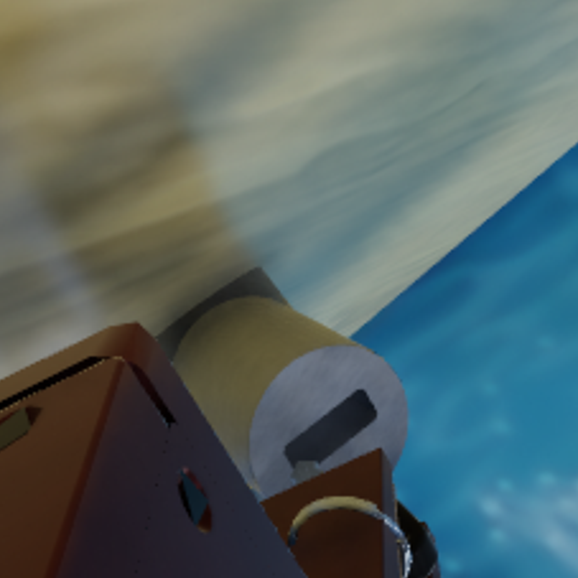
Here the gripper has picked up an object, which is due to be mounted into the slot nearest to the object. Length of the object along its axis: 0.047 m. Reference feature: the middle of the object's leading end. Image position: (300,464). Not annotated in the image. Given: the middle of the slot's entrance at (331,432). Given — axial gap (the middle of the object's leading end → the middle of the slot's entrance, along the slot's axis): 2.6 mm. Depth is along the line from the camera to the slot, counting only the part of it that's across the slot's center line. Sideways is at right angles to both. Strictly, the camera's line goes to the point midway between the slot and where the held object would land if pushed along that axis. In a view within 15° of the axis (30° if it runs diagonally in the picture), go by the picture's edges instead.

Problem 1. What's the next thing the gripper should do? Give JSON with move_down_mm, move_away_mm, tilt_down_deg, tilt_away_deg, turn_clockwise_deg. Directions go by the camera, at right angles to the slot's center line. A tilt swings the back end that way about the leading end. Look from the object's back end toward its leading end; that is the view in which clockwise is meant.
{"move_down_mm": -7.3, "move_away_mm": 3.1, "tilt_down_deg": -10, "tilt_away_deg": 8, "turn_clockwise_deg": 0}
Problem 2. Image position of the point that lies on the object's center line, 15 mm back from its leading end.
(322,503)
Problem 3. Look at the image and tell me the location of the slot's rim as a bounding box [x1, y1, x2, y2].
[281, 385, 379, 479]
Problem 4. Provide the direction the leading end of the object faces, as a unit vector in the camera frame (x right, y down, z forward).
[-0.25, -0.19, 0.95]
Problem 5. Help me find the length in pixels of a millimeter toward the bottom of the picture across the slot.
6.0
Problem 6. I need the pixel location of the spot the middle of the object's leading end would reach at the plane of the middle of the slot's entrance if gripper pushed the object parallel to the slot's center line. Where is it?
(293,459)
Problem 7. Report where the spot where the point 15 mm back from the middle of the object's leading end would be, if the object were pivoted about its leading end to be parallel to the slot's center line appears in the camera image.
(341,496)
